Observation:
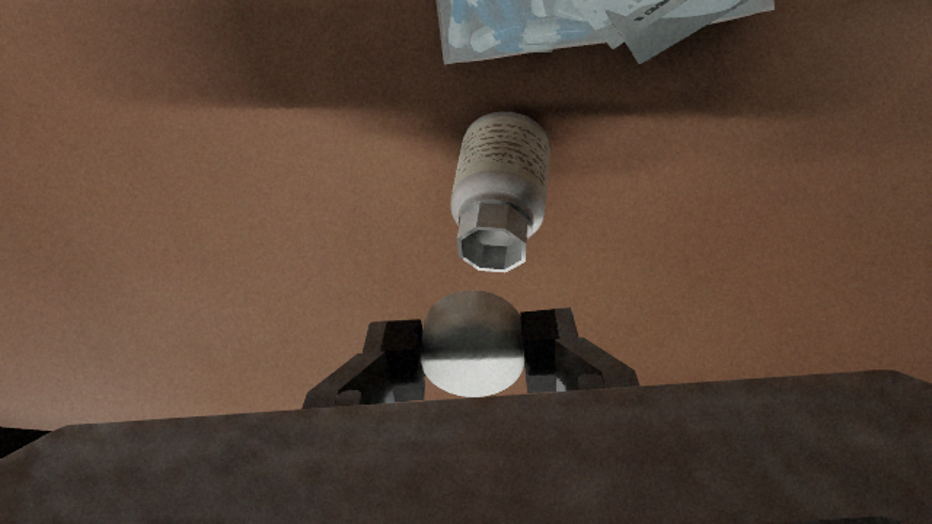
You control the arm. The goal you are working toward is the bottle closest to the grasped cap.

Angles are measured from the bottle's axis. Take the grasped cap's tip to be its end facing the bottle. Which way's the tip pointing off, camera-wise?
Away from the camera.
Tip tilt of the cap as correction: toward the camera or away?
As correction, the tip should be tilted 16° toward the camera.
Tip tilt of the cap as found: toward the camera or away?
As found, the tip is tilted 16° away from the camera.
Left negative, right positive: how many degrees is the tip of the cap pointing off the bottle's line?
-5°
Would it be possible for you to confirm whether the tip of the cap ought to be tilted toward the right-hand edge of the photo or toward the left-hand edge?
It ought to be tilted toward the right-hand edge.
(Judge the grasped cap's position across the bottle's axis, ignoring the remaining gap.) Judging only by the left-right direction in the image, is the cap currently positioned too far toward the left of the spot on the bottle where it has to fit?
Yes
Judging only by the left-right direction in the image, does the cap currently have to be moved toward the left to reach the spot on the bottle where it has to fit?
No
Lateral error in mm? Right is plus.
-2.0 mm
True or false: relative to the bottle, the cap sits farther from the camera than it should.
False
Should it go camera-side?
No.
